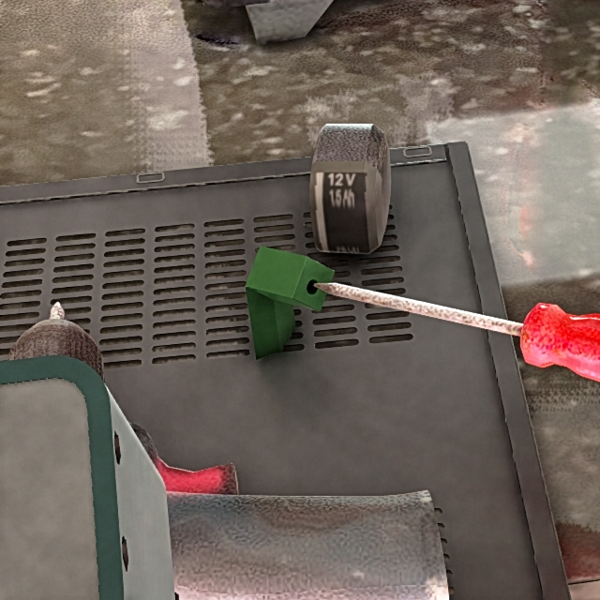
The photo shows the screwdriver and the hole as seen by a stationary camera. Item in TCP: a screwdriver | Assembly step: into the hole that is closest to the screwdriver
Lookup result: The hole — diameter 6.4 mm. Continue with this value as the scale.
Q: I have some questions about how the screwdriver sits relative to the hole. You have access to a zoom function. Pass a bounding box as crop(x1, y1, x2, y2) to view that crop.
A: crop(280, 230, 380, 330)
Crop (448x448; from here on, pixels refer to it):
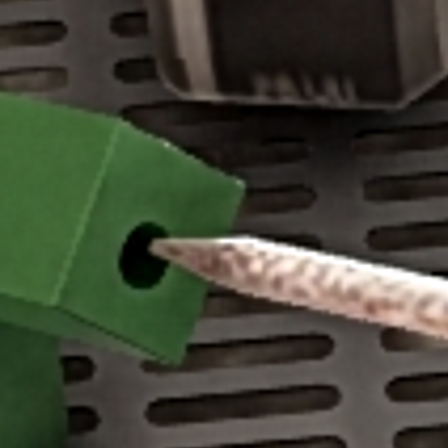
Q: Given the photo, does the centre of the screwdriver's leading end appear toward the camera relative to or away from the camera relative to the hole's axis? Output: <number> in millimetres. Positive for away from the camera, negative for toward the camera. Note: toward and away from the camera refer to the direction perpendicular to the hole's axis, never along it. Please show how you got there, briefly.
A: Leading end at [152, 245], hole at [145, 256]
Gap along the axis ≈ 2.0 mm
Pushed straight in, it lands at [137, 242]
Its miss has a component of 11.4 px toward the camera
Scale that way ≈ 7.66 px/mm
Offset = 11.4 / 7.66 = 1.5 mm
=> -1.5
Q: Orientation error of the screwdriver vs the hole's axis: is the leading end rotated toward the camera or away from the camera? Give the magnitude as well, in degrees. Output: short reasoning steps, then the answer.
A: Leading end at [152, 245]
20 mm back along its center line: [355, 290]
If it were straight, that would be at [315, 285]
The difference has a component of 49.3 px away from the camera
At about 7.58 px/mm, that's 49.3 / 7.58 = 6.5 mm
Its rear end leans asin(6.5 / 20) = 19° that way, so its leading end points toward the camera
=> 19 deg toward
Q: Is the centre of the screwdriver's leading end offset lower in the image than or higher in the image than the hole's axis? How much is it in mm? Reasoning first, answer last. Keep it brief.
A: Leading end at [152, 245], hole at [145, 256]
Gap along the axis ≈ 2.0 mm
Pushed straight in, it lands at [137, 242]
Its miss has a component of 12.5 px up in the image
Scale that way ≈ 11.07 px/mm
Offset = 12.5 / 11.07 = 1.1 mm
=> 1.1 mm higher
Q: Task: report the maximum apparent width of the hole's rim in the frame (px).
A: 72
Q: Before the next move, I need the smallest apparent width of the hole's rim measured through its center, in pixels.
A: 49
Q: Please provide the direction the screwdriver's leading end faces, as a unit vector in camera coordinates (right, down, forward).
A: [-0.89, -0.20, 0.42]
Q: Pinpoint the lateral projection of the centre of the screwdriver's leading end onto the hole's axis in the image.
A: [160, 260]
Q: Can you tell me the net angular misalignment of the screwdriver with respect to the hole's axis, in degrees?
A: 19
